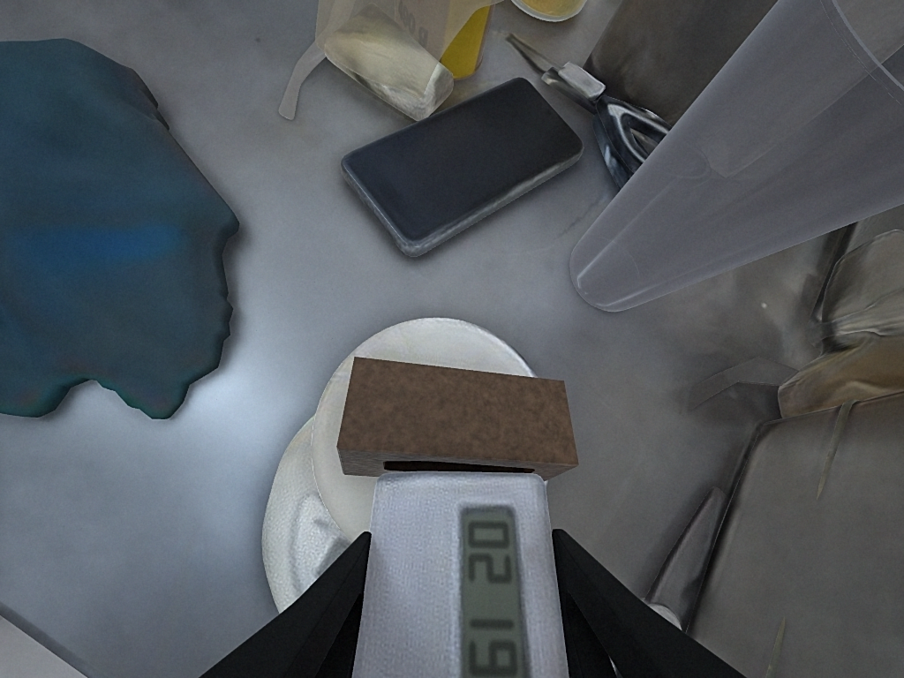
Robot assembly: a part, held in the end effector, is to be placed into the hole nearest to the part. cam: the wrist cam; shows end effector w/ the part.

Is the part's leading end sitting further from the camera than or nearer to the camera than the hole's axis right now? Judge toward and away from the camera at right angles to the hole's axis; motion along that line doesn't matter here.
Nearer
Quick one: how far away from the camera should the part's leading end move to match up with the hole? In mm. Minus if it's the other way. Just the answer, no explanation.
+10.9
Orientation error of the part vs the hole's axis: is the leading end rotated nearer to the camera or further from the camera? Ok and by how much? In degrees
0°
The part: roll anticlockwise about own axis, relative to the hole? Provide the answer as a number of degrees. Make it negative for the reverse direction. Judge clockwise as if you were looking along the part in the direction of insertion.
+12
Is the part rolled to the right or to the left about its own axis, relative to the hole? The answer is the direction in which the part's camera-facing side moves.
Left
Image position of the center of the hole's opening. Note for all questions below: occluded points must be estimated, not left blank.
(459, 469)
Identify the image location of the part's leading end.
(460, 475)
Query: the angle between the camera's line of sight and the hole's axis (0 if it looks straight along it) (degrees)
77°
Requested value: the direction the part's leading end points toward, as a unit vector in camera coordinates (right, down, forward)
[0.02, -0.83, 0.55]
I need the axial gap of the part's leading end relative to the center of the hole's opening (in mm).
4.5 mm
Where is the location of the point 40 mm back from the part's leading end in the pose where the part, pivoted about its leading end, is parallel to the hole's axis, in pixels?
(460, 636)
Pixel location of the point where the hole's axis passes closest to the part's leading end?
(459, 482)
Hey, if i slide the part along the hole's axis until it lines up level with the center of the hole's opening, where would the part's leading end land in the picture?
(460, 461)
